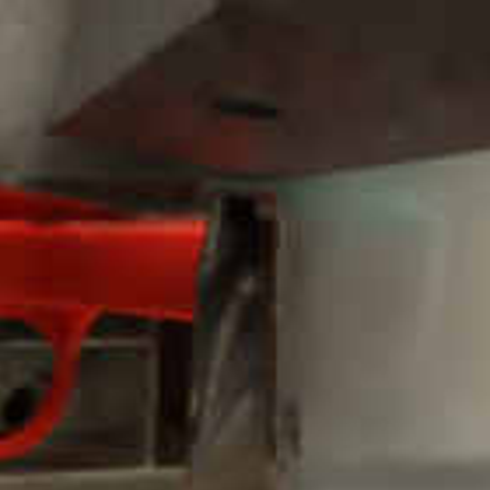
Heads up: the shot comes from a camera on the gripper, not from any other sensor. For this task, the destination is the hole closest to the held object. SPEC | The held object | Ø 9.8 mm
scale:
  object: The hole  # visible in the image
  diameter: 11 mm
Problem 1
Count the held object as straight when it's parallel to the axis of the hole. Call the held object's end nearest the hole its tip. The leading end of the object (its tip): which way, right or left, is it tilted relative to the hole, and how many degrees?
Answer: Left, 7°
